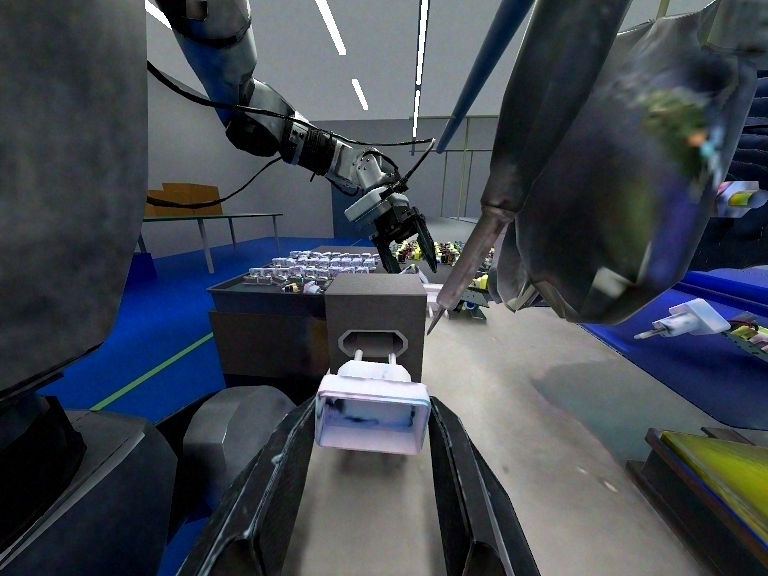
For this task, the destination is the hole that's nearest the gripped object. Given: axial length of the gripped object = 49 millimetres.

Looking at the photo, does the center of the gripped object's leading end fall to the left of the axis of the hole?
no

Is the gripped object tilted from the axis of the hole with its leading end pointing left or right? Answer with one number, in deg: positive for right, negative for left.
-0.3

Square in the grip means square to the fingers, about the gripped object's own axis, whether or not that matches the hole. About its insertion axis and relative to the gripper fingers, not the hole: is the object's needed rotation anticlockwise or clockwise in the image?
anticlockwise

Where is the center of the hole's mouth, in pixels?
(373, 343)

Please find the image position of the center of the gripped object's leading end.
(375, 352)

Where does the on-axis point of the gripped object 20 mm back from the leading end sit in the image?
(374, 376)

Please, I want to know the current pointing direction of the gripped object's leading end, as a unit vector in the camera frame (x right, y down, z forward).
[0.00, -0.32, 0.95]

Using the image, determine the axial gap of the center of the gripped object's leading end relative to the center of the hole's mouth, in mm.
9.4

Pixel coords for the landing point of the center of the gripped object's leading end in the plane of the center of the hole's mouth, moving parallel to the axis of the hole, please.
(376, 343)

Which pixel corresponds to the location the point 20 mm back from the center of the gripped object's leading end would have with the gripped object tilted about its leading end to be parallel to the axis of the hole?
(374, 376)
